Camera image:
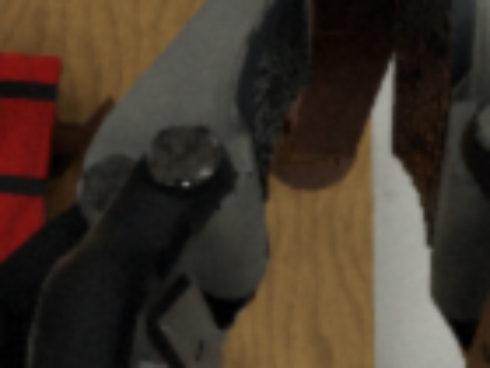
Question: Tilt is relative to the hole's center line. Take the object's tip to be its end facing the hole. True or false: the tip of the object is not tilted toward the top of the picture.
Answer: True

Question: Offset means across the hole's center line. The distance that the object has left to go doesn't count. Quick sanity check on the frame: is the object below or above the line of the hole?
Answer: Below

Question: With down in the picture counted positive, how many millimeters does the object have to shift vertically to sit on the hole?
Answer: -8.0 mm

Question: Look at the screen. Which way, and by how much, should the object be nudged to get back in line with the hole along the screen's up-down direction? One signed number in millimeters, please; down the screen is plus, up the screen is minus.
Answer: -8.0 mm
